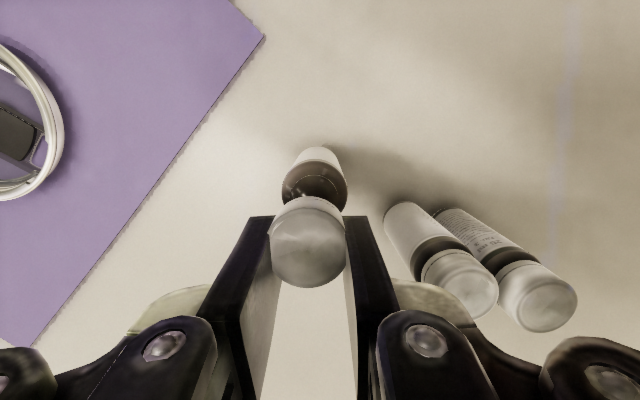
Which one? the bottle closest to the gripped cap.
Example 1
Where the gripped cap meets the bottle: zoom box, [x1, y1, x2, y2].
[230, 140, 400, 310]
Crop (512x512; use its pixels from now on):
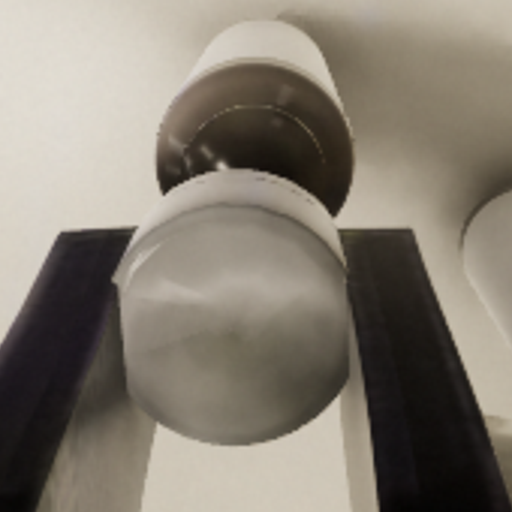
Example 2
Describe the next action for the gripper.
Tilt the gripped cap's tail end 3° away from the camera, pivoting on its leading end. Move the gripped cap 5.7 mm towards the camera. Then guide it straight on.
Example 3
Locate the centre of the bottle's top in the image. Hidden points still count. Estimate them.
[252, 185]
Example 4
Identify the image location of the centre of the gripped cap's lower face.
[239, 277]
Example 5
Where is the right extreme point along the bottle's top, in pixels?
[326, 193]
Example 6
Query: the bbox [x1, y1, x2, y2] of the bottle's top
[178, 112, 327, 255]
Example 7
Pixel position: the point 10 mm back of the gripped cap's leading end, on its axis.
[234, 316]
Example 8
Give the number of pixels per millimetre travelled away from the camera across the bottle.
8.9
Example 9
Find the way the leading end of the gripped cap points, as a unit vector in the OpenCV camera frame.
[0.01, -0.22, 0.98]
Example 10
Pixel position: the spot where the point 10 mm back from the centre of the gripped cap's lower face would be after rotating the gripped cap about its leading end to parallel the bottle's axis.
[234, 322]
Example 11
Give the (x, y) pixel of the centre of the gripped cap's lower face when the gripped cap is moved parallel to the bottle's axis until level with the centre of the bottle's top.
[244, 234]
